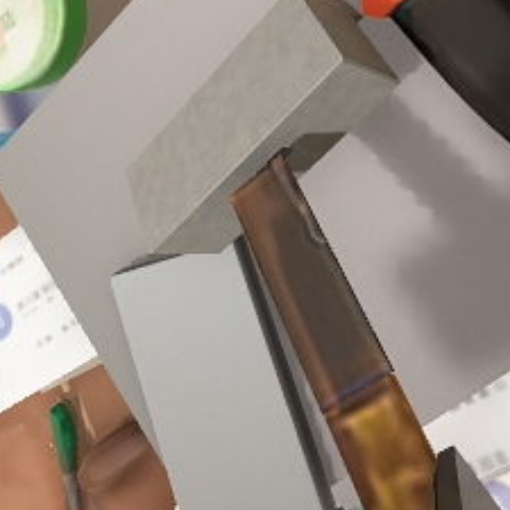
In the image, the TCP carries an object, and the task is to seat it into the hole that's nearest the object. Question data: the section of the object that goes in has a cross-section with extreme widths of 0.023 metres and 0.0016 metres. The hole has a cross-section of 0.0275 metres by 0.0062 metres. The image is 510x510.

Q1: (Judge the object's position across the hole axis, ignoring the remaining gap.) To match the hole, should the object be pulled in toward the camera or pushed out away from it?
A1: Pushed out
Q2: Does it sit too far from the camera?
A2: No.
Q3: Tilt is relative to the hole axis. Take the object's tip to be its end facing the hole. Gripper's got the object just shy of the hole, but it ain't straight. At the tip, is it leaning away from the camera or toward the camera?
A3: Toward
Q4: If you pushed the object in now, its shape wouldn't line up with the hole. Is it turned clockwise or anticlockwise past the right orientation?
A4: It's turned clockwise past it.
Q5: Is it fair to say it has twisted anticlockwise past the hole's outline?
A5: No
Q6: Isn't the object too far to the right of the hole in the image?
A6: No
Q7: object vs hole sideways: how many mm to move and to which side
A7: 2 mm, right
